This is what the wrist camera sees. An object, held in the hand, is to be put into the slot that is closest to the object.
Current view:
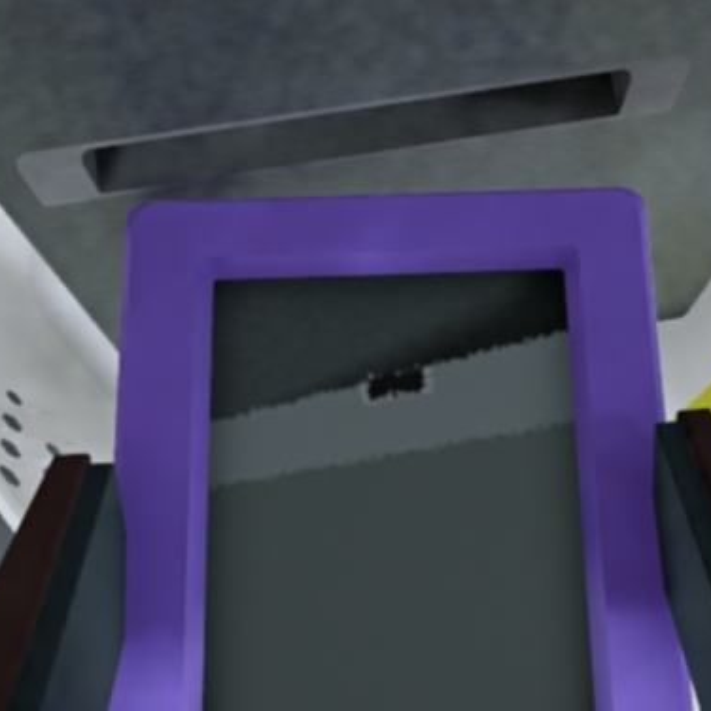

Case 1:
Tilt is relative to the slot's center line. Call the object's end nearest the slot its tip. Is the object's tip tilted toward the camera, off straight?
No.

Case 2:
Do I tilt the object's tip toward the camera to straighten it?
Yes.

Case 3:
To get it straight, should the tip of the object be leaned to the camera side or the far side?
Lean it 5.2° to the camera side.

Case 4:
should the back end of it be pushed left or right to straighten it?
right

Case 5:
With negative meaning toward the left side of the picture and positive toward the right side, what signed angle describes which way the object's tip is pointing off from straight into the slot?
+7.9°

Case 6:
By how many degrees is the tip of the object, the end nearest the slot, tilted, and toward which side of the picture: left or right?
7.9° to the right

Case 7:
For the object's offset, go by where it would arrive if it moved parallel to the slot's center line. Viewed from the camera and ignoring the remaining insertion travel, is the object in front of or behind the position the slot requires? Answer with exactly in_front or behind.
behind

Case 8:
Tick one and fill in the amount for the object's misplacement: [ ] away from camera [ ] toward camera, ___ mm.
Away from camera, 10.3 mm

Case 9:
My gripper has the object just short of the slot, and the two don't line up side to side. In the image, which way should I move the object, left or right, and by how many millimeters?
Left, 1.6 mm

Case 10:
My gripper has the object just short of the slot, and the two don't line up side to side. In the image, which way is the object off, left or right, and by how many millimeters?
Right, 1.6 mm
